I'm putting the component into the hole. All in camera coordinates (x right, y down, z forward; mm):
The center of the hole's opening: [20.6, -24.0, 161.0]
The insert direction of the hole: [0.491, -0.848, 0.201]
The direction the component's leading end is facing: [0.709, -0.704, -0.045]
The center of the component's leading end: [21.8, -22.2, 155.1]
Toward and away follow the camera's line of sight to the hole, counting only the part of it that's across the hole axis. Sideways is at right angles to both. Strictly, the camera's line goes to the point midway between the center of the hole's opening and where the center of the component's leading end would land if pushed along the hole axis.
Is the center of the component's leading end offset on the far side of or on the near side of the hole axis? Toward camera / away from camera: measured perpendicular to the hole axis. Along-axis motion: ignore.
near side
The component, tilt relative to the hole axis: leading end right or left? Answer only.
right
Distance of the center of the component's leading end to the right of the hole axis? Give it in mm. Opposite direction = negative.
+2.2
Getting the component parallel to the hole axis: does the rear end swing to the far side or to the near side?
near side
